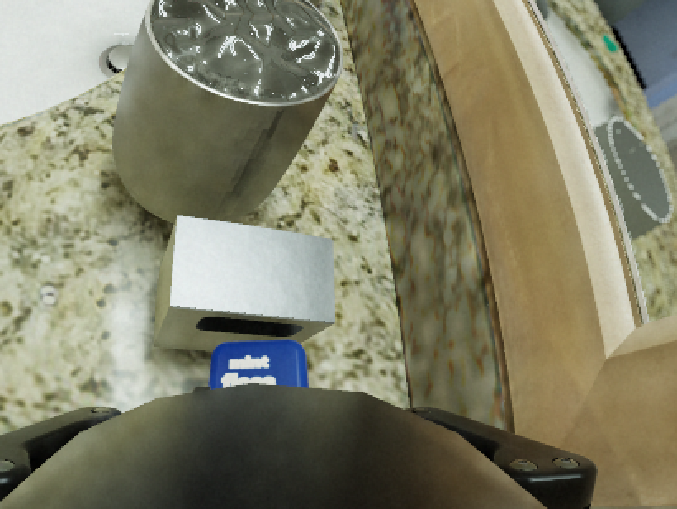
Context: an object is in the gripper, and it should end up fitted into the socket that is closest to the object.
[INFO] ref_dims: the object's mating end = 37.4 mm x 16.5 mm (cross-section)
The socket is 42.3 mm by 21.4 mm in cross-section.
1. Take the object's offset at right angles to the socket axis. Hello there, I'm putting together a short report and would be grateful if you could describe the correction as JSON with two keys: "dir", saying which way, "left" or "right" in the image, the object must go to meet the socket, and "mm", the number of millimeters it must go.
{"dir": "left", "mm": 4.2}
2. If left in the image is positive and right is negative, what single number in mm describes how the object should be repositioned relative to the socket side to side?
+4.2 mm
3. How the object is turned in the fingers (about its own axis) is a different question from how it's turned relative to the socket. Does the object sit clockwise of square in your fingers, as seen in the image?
No
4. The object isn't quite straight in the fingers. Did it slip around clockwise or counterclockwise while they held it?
It slipped around counterclockwise, 7 degrees.
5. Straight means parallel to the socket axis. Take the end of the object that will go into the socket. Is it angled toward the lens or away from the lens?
Away from the lens
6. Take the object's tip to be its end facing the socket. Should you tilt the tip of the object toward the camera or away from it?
toward
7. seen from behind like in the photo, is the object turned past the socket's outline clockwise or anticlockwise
anticlockwise
